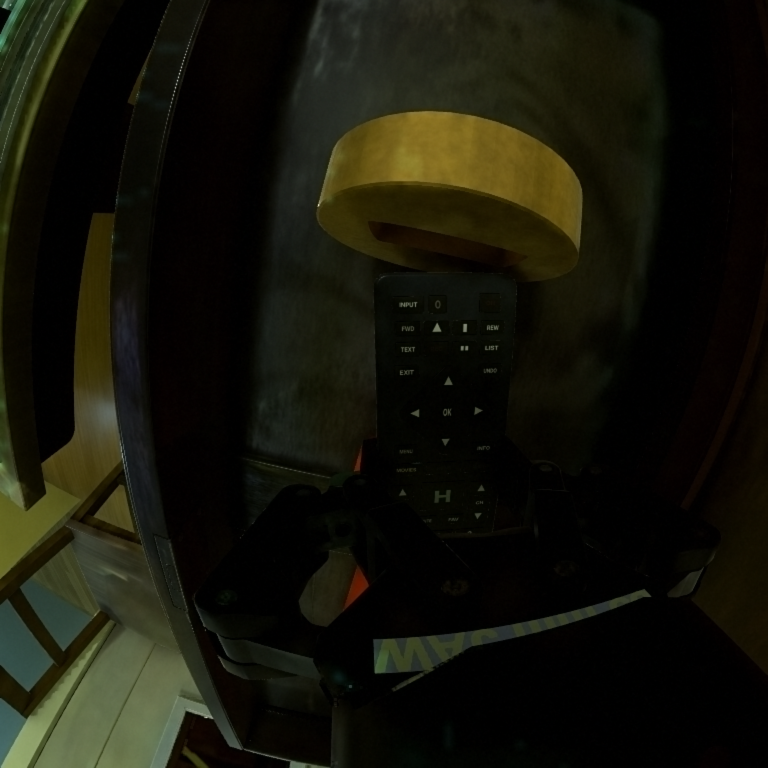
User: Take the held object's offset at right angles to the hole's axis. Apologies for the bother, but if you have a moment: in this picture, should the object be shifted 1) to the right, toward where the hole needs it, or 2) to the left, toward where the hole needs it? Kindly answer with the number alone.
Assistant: 2
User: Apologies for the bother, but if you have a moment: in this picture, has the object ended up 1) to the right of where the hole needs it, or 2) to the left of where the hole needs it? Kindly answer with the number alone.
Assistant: 1
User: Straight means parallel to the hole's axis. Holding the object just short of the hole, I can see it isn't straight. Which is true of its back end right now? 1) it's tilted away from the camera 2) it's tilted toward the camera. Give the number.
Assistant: 1
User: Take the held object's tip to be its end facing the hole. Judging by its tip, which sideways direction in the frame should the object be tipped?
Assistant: Right
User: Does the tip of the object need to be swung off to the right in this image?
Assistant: Yes.
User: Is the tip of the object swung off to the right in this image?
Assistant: No.
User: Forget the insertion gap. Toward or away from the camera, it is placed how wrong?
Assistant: Too far away from the camera
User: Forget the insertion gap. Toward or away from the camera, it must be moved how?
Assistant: Toward the camera
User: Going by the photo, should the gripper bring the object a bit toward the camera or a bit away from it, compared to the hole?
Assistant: A bit toward the camera, 9.2 mm.
